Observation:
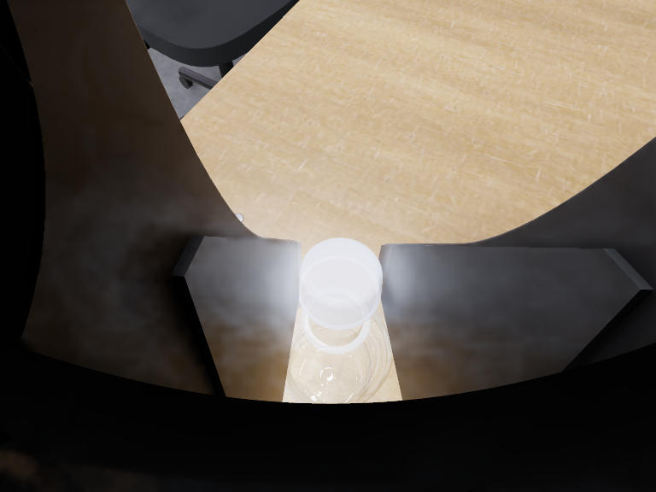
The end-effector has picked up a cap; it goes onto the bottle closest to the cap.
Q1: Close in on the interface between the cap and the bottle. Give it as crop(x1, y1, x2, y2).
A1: crop(250, 240, 410, 400)
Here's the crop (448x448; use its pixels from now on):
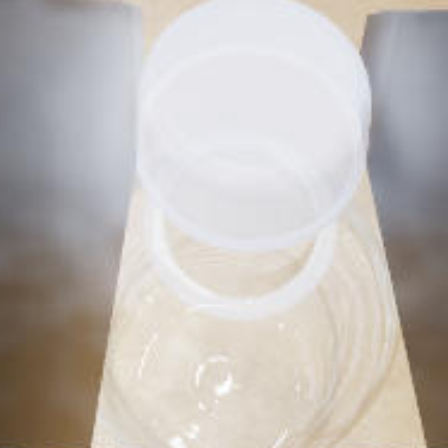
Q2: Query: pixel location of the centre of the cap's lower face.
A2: (248, 141)
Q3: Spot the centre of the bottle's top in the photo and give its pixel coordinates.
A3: (240, 219)
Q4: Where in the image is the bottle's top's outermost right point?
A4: (339, 234)
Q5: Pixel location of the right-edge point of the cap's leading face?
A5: (364, 158)
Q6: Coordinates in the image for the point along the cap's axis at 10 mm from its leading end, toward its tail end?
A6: (254, 100)
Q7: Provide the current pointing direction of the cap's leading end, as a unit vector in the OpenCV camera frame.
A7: [-0.04, 0.56, 0.83]
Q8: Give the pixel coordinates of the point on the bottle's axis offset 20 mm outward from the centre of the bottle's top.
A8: (247, 175)
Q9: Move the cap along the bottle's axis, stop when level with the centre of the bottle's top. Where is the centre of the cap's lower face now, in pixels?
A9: (237, 222)
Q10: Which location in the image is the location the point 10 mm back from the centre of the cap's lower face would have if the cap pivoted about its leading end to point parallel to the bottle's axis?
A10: (252, 108)
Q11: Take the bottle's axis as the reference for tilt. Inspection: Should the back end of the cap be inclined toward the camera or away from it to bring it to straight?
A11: The back end should be inclined 6° toward the camera.
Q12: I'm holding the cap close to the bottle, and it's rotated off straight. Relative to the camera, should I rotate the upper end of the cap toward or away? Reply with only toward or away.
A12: toward
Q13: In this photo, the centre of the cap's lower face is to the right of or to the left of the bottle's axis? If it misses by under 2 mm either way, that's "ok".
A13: ok
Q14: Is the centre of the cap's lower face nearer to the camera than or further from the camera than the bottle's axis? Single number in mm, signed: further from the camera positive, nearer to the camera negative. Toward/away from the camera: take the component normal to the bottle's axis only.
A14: -1
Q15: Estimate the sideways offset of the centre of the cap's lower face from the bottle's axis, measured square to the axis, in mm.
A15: 1 mm
